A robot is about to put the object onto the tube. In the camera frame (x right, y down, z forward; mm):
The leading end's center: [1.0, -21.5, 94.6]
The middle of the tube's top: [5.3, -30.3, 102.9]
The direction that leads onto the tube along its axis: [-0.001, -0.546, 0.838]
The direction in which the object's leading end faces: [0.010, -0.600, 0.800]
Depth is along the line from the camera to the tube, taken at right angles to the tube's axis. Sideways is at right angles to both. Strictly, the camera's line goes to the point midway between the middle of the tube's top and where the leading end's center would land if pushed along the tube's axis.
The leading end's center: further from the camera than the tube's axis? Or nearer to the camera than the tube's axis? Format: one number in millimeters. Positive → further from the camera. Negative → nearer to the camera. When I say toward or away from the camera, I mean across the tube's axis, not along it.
2
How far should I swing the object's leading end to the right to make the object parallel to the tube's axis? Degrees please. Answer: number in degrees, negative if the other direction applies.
-1
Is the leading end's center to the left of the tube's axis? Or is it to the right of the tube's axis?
left
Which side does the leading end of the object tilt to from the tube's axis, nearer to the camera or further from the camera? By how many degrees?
nearer, 4 degrees
